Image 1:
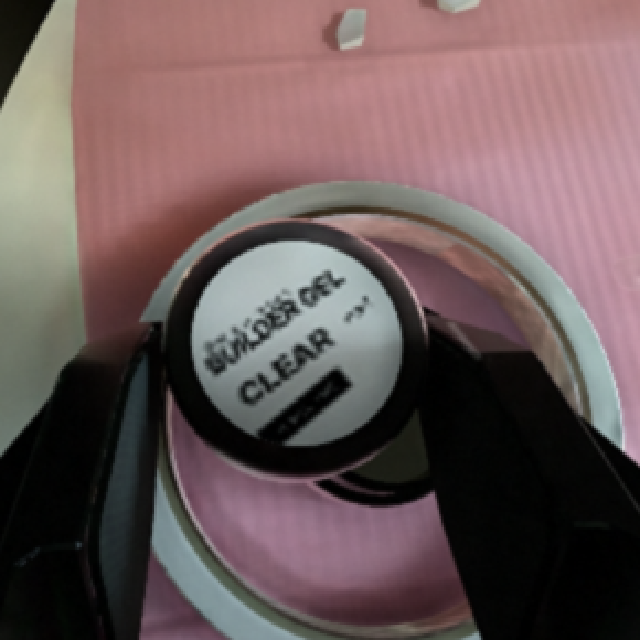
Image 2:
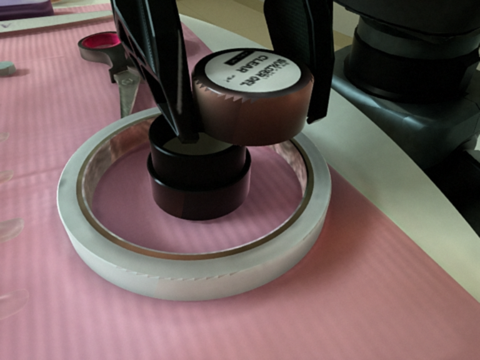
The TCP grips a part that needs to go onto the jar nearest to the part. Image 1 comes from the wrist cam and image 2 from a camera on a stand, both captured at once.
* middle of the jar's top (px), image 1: [389, 390]
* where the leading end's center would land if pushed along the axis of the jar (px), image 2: [249, 125]
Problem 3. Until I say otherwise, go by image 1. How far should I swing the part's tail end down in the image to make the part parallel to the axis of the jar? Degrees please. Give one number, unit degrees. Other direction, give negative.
0
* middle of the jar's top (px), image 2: [198, 128]
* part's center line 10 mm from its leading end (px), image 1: [295, 348]
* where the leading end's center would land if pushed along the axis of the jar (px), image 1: [288, 368]
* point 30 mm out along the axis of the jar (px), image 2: [191, 36]
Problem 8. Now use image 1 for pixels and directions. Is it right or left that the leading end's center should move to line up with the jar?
right
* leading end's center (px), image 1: [290, 363]
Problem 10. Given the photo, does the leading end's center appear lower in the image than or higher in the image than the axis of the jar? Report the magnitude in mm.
3.6 mm higher
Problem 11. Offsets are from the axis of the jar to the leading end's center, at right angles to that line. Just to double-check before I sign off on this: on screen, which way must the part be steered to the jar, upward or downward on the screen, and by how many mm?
Downward, 3.6 mm
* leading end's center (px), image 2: [249, 114]
